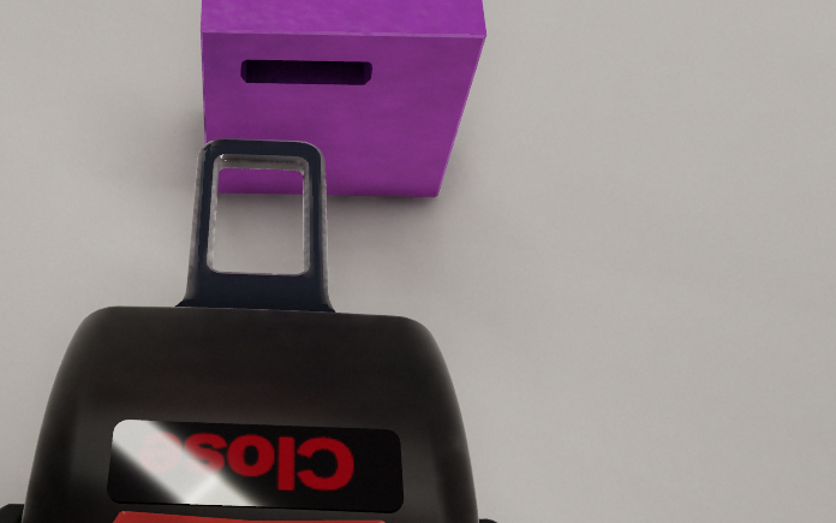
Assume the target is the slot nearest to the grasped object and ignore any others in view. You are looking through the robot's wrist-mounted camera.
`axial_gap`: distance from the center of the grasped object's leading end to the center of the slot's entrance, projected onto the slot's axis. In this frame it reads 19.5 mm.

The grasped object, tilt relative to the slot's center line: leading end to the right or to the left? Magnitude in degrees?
1 degree right
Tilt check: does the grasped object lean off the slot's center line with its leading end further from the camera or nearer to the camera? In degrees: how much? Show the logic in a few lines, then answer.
If it were straight, the grasped object would be seen about 50° from end-on
It's seen about 41° from end-on
Its back end leans 50 - 41 = 9° nearer to the camera, so its leading end points further from the camera
=> 9 degrees further
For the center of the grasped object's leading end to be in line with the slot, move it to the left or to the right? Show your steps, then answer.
Leading end at [261, 144], slot at [306, 72]
Gap along the axis ≈ 19.5 mm
Pushed straight in, it lands at [262, 53]
Its miss has a component of 43.6 px to the left
Scale that way ≈ 5.9 px/mm
Offset = 43.6 / 5.9 = 7.4 mm
=> Right
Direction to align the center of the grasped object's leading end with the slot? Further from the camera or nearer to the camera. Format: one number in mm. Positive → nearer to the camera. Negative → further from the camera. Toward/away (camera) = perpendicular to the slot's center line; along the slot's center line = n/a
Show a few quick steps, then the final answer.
Leading end at [261, 144], slot at [306, 72]
Gap along the axis ≈ 19.5 mm
Pushed straight in, it lands at [262, 53]
Its miss has a component of 20.2 px nearer to the camera
Scale that way ≈ 4.35 px/mm
Offset = 20.2 / 4.35 = 4.6 mm
=> -4.6
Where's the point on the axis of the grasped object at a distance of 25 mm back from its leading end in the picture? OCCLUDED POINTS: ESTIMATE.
[258, 261]
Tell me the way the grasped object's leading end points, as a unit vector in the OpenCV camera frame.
[0.03, -0.81, 0.58]
